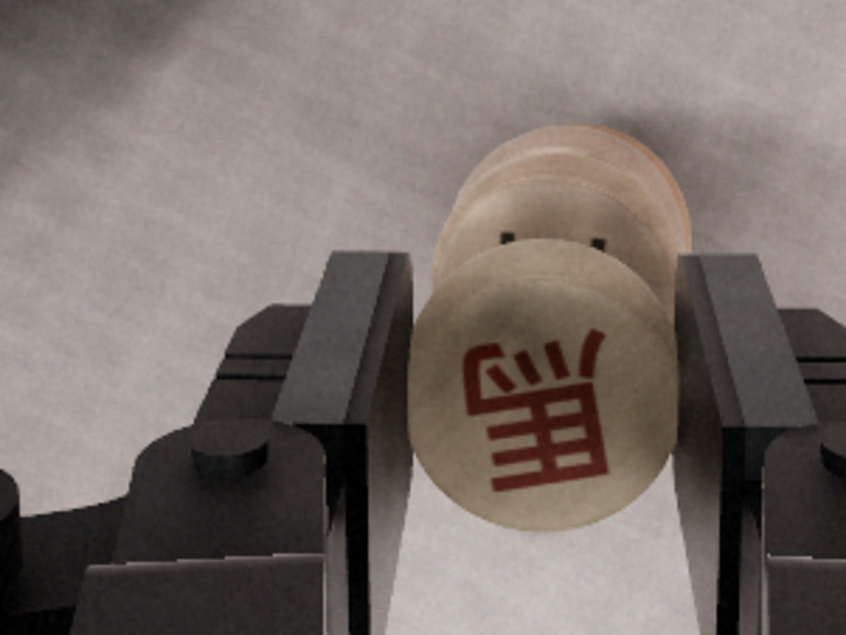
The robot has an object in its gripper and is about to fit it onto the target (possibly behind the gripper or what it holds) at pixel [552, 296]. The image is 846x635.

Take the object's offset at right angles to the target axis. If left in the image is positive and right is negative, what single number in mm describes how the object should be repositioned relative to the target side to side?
+0.9 mm
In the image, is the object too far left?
No
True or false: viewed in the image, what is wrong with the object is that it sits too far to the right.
True
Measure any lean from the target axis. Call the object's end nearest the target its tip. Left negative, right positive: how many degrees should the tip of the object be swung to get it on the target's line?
7°
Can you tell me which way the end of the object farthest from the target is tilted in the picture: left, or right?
Right
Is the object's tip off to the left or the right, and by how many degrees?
The left, 7°
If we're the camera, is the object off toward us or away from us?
away from us
